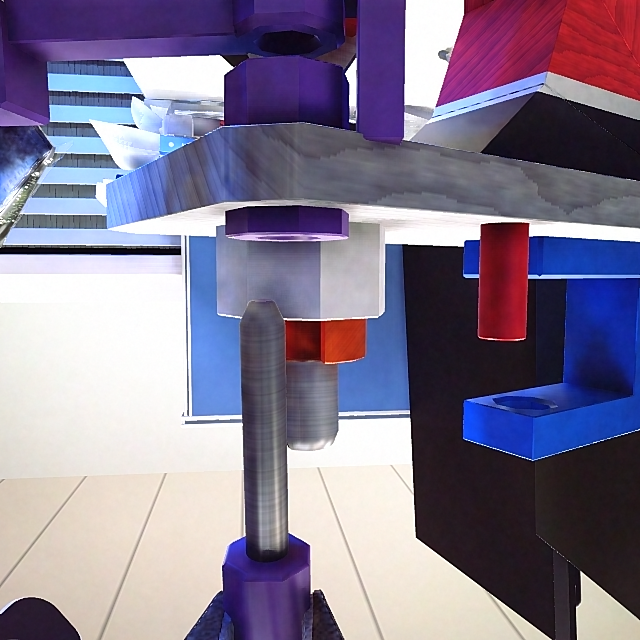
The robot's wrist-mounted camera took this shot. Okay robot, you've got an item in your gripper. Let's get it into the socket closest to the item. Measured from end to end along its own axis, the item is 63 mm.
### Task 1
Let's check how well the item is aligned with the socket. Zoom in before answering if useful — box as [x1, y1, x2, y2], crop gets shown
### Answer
[80, 200, 420, 540]
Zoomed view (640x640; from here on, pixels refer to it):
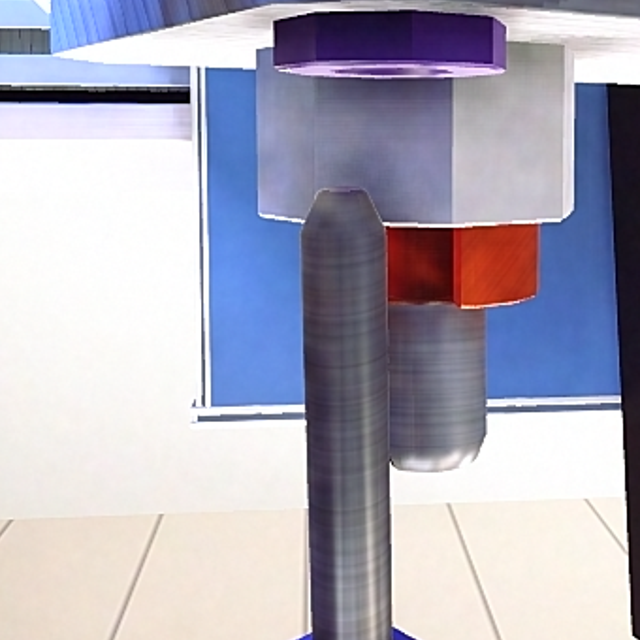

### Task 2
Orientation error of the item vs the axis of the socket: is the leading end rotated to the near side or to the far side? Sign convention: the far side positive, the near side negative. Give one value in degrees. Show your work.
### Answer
Leading end at (342, 188)
30 mm back along its center line: (350, 537)
If it were straight, that would be at (344, 551)
The difference has a component of 12.0 px to the far side
At about 4.43 px/mm, that's 12.0 / 4.43 = 2.7 mm
Its rear end leans asin(2.7 / 30) = 5° that way, so its leading end points to the near side
So: -5

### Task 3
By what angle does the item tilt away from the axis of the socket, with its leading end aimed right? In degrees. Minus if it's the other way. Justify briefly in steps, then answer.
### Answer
Leading end at (342, 188)
30 mm back along its center line: (350, 537)
If it were straight, that would be at (344, 551)
The difference has a component of 4.9 px right
At about 11.96 px/mm, that's 4.9 / 11.96 = 0.4 mm
Its rear end leans asin(0.4 / 30) = 1° that way, so its leading end points left
So: -1
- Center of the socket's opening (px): (392, 71)
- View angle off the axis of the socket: 87 degrees
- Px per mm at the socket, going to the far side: 0.8
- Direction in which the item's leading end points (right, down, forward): [0.00, -0.99, -0.17]
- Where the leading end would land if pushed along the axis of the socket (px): (341, 68)
